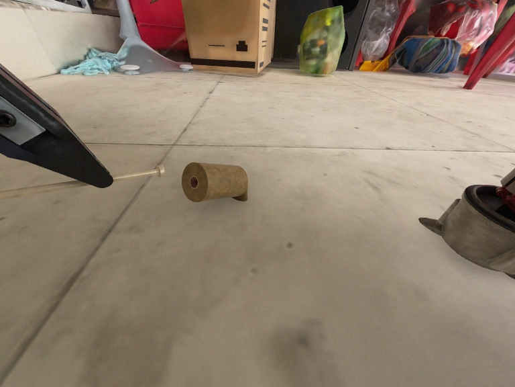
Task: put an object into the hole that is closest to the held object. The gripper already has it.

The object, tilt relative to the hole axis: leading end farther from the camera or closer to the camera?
Closer
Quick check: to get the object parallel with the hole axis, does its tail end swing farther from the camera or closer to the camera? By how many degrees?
Closer, 13°
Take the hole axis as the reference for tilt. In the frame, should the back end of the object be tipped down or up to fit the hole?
up
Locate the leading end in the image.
[163, 170]
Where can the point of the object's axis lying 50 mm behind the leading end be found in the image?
[55, 187]
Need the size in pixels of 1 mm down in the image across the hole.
1.3
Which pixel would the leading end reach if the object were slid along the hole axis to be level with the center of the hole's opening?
[192, 171]
